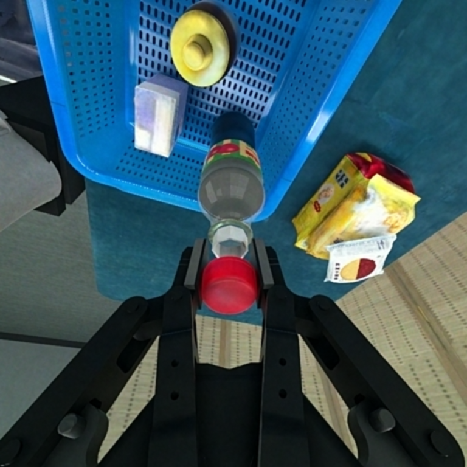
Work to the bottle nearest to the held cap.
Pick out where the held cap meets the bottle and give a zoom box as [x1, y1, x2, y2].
[150, 200, 300, 350]
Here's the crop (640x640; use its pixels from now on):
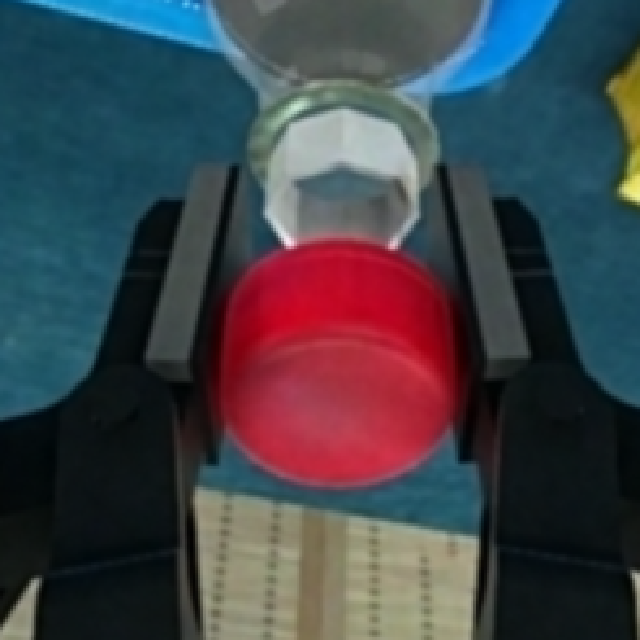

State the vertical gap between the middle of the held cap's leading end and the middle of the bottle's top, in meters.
0.0266

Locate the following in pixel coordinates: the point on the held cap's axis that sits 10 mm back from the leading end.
[338, 380]

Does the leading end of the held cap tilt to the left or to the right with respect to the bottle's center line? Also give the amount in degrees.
0.8° left

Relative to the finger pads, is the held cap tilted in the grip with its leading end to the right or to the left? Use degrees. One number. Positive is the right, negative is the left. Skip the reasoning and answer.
0.1

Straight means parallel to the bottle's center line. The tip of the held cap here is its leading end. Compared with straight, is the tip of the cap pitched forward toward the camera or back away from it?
The tip is pitched back away from the camera.

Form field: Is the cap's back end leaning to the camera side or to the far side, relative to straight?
The back end leans 12.7° to the camera side.

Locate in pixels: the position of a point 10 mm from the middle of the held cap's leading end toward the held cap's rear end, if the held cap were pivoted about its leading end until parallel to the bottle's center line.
[337, 390]

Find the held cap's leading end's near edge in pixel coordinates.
[340, 237]

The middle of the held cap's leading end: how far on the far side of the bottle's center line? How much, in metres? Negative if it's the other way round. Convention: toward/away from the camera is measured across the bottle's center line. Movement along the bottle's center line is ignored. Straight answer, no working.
-0.0071

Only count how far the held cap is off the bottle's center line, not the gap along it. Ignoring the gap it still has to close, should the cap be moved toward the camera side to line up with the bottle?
No

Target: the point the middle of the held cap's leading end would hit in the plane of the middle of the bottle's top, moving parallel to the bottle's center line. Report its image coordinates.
[342, 185]

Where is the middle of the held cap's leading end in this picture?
[338, 326]

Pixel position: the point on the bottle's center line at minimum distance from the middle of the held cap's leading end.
[338, 354]

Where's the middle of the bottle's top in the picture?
[341, 215]
